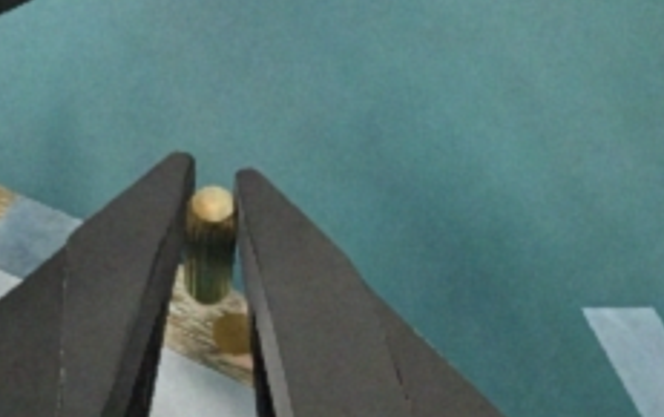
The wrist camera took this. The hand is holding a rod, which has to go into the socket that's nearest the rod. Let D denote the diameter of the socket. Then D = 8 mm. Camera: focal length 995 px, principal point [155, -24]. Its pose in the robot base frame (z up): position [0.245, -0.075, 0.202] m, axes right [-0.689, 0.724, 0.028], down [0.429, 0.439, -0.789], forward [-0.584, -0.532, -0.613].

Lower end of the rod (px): [207, 289]
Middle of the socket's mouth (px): [236, 333]
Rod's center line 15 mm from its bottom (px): [210, 238]
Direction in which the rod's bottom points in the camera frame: [0.00, 0.73, 0.69]
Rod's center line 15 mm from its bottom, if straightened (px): [213, 230]
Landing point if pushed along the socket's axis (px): [204, 320]
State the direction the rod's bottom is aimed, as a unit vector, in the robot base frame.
[-0.09, -0.05, -0.99]
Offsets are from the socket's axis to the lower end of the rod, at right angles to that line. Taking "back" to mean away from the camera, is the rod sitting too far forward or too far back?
too far back
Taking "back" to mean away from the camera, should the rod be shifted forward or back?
forward
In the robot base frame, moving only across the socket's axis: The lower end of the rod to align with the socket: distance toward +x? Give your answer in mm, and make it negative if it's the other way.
-1.8
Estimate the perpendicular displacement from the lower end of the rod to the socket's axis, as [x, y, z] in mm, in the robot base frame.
[-1.8, 5.5, 0.0]
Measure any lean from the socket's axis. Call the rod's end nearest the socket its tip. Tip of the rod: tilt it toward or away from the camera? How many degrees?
Toward, 5.8°
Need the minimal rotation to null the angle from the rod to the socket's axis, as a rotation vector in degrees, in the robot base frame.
[3, -5, 0]
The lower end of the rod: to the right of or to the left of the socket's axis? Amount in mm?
Left, 5.5 mm
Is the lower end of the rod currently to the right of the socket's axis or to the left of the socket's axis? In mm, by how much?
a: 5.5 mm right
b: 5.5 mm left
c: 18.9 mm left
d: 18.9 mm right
b
